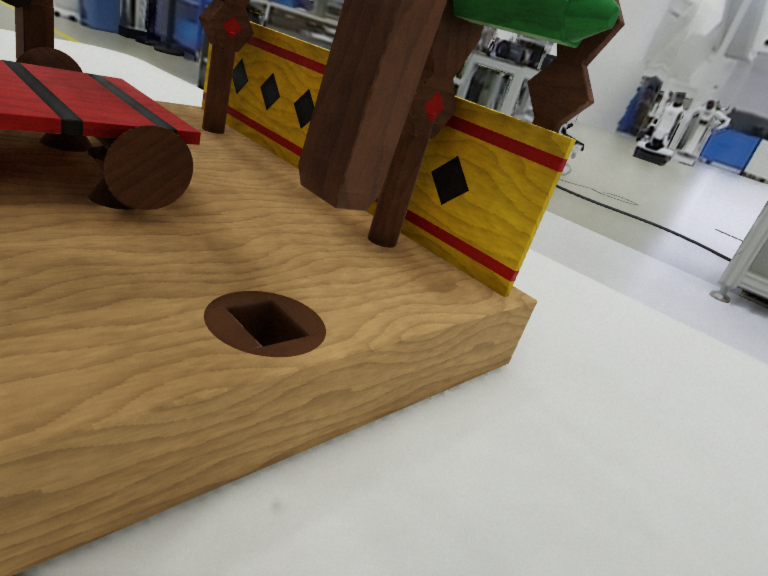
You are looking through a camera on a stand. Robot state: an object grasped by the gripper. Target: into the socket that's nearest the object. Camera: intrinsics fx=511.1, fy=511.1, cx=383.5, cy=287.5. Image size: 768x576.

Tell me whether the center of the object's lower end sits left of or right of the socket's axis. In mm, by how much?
8 mm right
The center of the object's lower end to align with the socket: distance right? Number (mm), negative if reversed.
-8
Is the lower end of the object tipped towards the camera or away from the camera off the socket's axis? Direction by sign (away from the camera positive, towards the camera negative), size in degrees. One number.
-3.1
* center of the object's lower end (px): (332, 198)
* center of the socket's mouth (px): (267, 321)
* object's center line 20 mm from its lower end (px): (362, 102)
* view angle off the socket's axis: 58.5°
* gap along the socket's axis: 32 mm
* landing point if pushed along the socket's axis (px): (301, 326)
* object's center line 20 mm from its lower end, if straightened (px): (356, 101)
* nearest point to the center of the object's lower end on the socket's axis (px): (294, 189)
